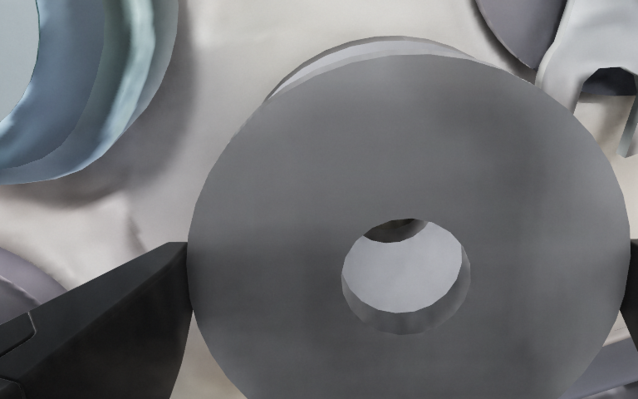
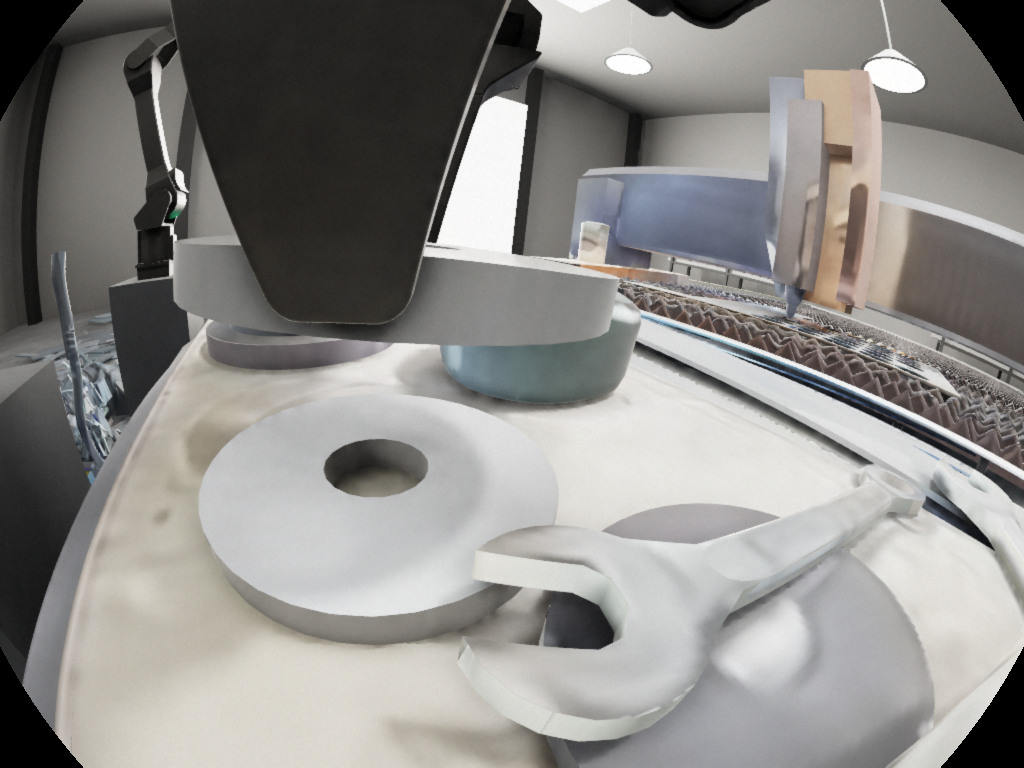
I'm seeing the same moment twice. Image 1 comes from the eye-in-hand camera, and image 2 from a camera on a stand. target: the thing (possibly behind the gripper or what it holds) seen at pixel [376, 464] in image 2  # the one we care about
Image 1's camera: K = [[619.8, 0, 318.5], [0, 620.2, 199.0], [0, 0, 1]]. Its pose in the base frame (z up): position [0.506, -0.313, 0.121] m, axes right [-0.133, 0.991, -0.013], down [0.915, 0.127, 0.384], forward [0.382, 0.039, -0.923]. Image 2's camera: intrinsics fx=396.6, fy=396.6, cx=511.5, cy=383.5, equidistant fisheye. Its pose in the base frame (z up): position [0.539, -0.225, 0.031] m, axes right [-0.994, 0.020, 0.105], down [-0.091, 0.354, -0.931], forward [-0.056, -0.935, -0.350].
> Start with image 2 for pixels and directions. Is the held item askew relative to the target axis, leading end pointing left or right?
left
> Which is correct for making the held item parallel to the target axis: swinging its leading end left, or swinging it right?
right
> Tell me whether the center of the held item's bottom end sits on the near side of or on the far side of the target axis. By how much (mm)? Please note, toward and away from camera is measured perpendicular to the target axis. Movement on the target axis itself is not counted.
0.8 mm to the far side
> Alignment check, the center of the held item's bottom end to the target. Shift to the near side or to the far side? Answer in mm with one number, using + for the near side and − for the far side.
0.8
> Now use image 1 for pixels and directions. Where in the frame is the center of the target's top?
(389, 201)
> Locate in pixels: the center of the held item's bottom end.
(401, 259)
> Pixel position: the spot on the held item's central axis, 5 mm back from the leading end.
(404, 271)
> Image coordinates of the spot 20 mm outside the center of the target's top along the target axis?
(398, 239)
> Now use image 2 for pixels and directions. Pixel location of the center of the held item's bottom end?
(394, 285)
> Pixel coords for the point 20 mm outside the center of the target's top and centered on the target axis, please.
(372, 371)
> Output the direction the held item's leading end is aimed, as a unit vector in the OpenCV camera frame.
[-0.16, 0.93, 0.33]
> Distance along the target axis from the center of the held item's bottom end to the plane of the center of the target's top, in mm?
35.6 mm
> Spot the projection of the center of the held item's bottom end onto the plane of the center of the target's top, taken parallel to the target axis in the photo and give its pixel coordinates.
(393, 462)
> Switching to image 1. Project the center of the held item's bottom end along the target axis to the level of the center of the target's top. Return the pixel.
(384, 187)
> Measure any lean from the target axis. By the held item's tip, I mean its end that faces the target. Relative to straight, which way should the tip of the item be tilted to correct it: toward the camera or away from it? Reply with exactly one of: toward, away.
toward
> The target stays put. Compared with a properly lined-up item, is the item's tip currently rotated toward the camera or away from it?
The tip is rotated 3° away from the camera.
